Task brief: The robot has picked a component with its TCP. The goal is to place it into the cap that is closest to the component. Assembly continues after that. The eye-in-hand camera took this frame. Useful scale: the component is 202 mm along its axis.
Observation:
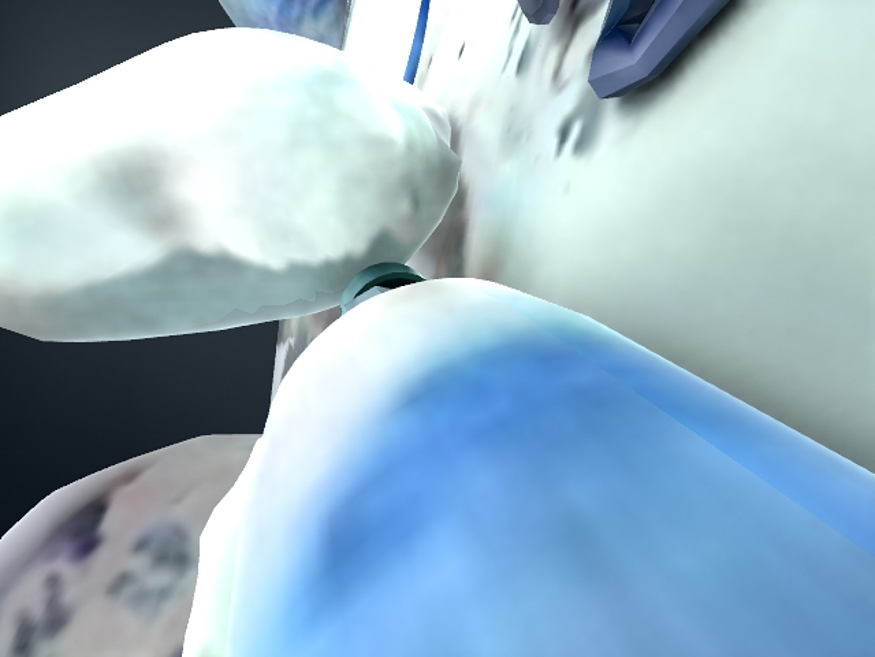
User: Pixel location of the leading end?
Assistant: x=381, y=328

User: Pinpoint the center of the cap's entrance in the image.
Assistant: x=397, y=321

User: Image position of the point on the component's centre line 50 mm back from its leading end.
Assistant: x=434, y=424

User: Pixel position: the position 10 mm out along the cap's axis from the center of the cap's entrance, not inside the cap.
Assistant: x=406, y=333

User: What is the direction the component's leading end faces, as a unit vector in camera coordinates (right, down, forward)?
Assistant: [-0.35, -0.40, 0.85]

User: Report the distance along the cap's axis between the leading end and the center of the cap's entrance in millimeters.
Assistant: 3.0 mm

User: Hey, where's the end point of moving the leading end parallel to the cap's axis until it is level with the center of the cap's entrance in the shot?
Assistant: x=379, y=324

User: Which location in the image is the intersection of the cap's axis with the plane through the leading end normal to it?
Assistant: x=399, y=325

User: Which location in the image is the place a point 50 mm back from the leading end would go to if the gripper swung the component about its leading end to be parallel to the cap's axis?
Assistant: x=437, y=421

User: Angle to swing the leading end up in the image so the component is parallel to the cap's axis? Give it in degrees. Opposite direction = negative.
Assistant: -1

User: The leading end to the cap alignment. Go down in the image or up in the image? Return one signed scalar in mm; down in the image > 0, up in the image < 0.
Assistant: -0.1
